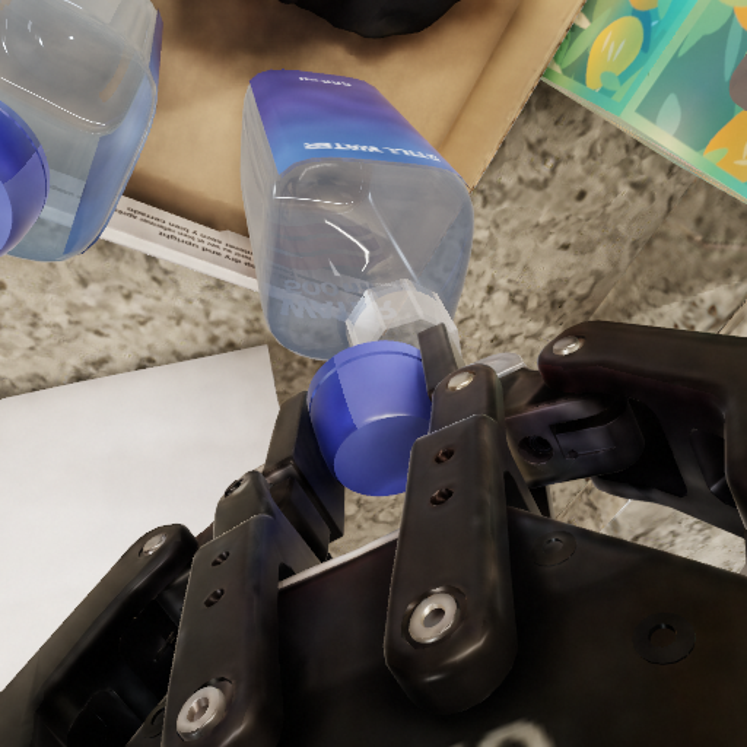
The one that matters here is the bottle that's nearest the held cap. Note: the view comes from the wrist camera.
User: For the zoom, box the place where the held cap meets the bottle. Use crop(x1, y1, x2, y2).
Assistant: crop(210, 190, 540, 520)
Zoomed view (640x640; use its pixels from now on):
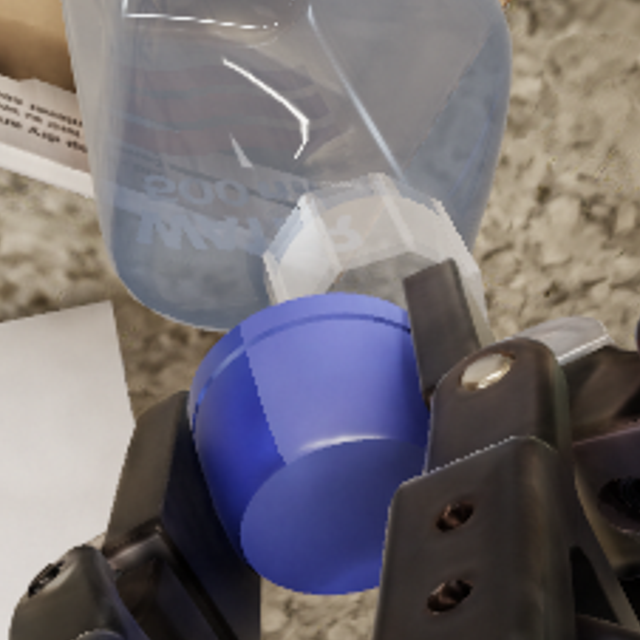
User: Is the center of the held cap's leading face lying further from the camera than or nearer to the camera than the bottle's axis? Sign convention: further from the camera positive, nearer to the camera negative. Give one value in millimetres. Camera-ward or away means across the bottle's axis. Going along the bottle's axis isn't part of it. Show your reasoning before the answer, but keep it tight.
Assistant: Leading end at (316, 391), bottle at (390, 331)
Gap along the axis ≈ 3.3 mm
Pushed straight on, it lands at (311, 375)
Its miss has a component of 11.5 px further from the camera
Scale that way ≈ 6.34 px/mm
Offset = 11.5 / 6.34 = 1.8 mm
=> 1.8
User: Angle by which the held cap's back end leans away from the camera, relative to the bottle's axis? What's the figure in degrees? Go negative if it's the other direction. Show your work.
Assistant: If it were straight, the held cap would be seen about 40° from end-on
It's seen about 44° from end-on
Its back end leans 44 - 40 = 4° further from the camera, so its leading end points nearer to the camera
=> 4
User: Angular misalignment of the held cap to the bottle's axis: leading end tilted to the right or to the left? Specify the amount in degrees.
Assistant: Right, 2°
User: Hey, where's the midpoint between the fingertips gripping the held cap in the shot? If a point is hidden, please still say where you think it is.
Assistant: (331, 401)
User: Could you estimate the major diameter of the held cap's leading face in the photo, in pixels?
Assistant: 259 px
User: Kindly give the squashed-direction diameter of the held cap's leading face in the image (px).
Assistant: 188 px
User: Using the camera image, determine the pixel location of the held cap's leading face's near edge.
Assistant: (276, 298)
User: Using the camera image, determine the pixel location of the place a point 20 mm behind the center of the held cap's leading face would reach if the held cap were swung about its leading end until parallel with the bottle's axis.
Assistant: (353, 500)
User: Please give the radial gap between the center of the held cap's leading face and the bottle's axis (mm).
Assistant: 11.3 mm
